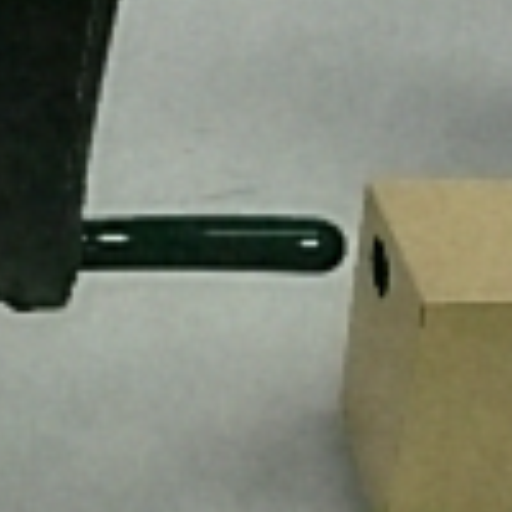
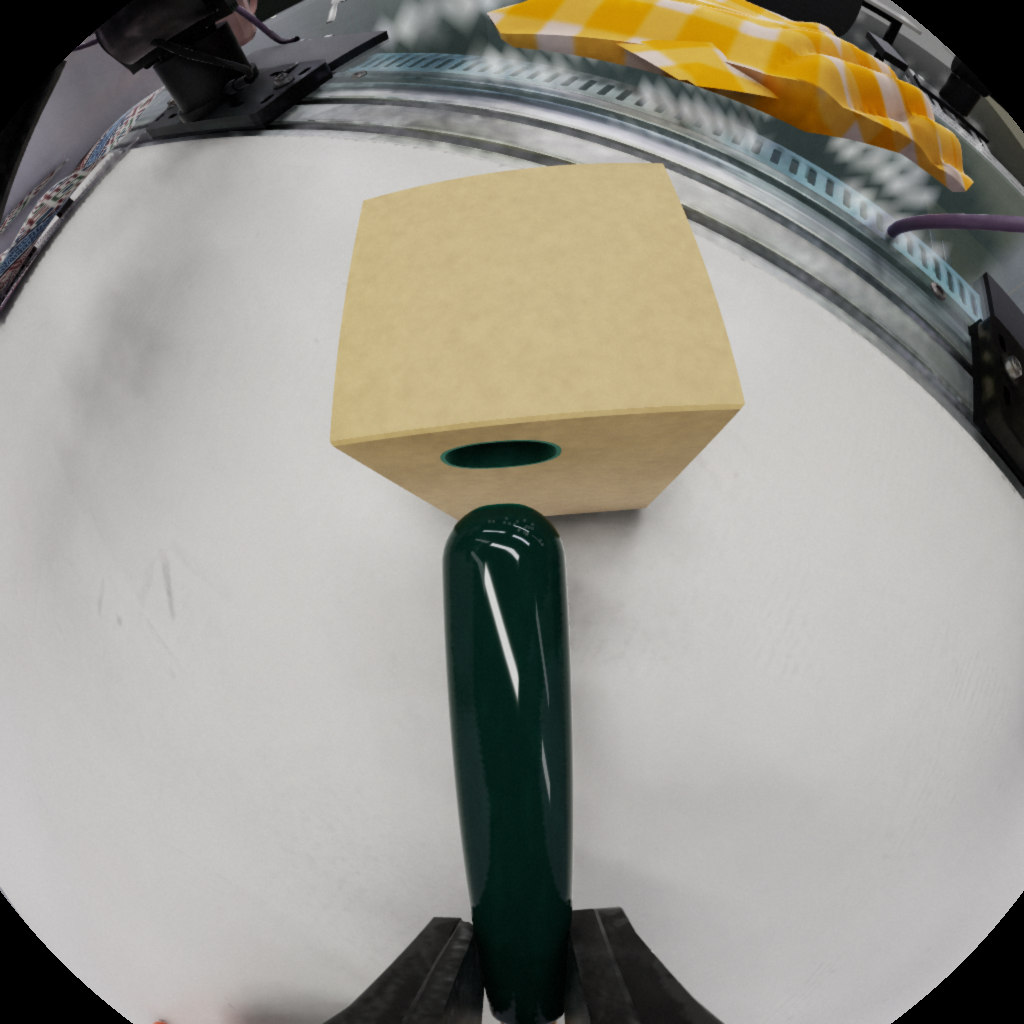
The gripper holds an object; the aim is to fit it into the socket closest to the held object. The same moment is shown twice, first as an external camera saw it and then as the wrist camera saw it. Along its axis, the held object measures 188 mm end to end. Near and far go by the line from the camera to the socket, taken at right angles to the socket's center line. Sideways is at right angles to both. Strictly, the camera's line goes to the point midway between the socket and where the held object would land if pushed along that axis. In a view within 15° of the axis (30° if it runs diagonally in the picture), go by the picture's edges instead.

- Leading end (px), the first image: (345, 247)
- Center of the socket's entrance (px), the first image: (379, 267)
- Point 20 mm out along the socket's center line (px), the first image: (286, 271)
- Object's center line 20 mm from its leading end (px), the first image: (249, 243)
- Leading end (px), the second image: (501, 506)
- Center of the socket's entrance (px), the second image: (500, 455)
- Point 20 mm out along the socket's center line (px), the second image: (509, 604)
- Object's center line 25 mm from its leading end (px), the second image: (510, 720)
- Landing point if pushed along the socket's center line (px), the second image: (497, 441)
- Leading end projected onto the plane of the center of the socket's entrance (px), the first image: (383, 246)
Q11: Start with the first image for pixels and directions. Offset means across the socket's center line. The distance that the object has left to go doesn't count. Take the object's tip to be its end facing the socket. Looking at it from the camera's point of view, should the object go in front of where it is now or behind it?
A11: behind
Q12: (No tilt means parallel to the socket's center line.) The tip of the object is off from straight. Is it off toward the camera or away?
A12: away
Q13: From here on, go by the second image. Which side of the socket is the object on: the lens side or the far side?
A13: the lens side
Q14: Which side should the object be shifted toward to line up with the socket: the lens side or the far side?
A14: the far side
